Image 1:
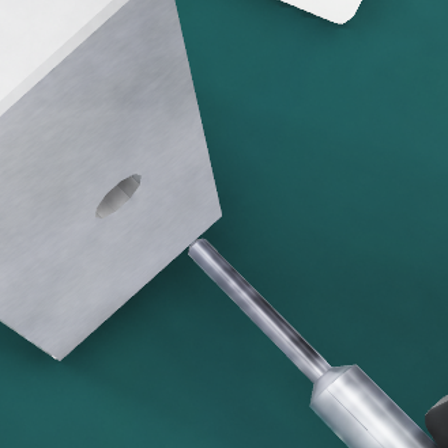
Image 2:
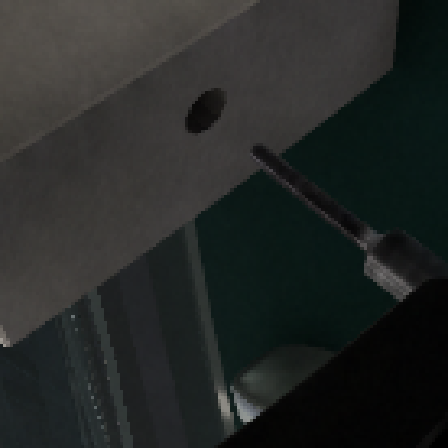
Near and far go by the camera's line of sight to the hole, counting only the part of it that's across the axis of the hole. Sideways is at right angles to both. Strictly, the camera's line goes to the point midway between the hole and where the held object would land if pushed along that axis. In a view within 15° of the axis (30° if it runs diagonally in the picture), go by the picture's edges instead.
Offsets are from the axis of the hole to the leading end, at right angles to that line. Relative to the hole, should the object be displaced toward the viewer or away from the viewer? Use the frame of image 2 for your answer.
Away from the viewer
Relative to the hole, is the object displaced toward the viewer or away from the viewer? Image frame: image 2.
Toward the viewer
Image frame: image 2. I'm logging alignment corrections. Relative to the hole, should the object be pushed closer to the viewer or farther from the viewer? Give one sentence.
It should be pushed farther from the viewer.
